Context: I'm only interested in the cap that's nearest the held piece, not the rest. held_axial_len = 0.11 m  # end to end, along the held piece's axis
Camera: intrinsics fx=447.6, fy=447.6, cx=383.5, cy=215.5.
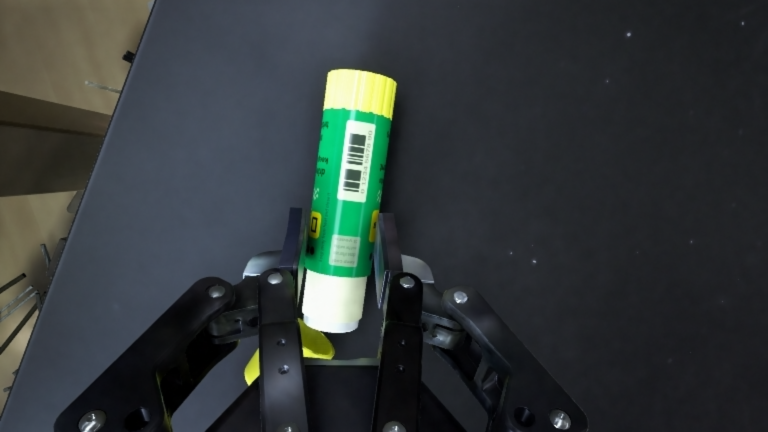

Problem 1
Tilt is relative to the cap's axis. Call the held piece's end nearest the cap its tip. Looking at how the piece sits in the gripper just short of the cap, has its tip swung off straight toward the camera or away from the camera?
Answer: Its tip has swung 3° away from the camera.
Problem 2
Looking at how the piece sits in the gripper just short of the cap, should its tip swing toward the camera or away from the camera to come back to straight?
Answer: Its tip should swing 3° toward the camera.
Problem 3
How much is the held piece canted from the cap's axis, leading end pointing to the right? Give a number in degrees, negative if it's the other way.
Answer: 27
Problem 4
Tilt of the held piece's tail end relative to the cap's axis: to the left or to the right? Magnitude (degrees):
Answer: 27° left
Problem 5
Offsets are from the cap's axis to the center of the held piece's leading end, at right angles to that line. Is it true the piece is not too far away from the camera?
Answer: Yes
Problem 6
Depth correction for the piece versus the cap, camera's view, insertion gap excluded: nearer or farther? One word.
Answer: farther
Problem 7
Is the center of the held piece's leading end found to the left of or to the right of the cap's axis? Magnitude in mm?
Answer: 5.8 mm right
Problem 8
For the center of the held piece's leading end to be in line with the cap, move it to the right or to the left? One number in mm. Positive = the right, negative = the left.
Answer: -5.8
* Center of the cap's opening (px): [307, 335]
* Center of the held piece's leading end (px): [330, 323]
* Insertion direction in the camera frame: [-0.57, 0.82, 0.04]
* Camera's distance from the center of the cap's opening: 21.7 cm
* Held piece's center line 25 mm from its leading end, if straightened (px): [361, 278]
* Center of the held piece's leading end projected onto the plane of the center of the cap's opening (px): [316, 344]
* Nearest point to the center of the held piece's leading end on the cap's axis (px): [321, 314]
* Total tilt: 27°
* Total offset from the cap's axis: 6.9 mm
